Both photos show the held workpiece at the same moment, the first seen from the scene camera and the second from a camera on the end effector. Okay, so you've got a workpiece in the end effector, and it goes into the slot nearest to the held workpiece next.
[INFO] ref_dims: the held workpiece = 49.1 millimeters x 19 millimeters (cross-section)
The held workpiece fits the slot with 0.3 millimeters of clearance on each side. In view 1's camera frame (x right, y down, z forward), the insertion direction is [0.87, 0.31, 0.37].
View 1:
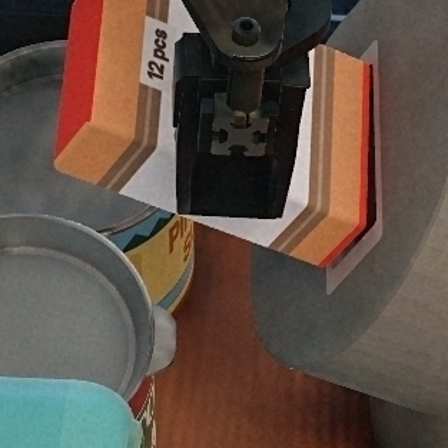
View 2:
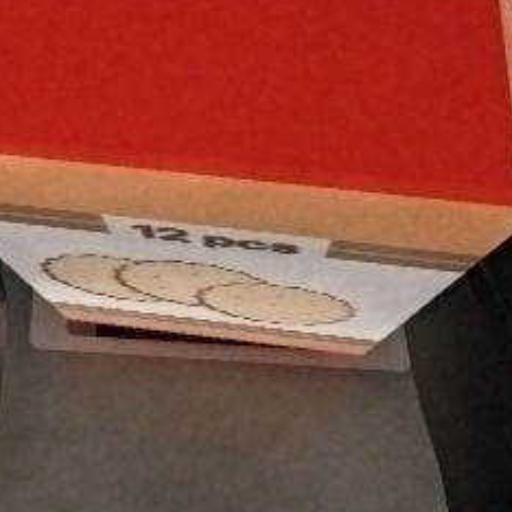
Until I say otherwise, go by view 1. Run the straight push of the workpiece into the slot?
Not yet. Turn the workpiece 4 deg counterclockwise, as seen from its tail end. Then push it straight in.

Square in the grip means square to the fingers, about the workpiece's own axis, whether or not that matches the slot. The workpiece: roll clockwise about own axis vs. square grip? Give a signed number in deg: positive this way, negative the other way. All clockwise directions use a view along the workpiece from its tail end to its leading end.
9
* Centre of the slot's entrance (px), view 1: (352, 164)
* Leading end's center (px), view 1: (349, 165)
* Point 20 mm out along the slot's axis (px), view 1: (278, 137)
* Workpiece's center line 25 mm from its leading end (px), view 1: (257, 130)
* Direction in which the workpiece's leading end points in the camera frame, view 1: [0.87, 0.32, 0.38]
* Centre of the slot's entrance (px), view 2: (215, 282)
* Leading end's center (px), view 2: (214, 279)
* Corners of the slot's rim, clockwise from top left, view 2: (74, 218), (367, 232), (371, 353), (59, 334)
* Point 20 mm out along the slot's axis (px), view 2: (213, 249)
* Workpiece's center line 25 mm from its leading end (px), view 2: (211, 235)
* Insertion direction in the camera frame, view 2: [0.05, 0.40, 0.92]
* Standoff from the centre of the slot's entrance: 0.7 mm
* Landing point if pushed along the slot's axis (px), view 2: (214, 280)
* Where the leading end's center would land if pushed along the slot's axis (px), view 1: (351, 166)
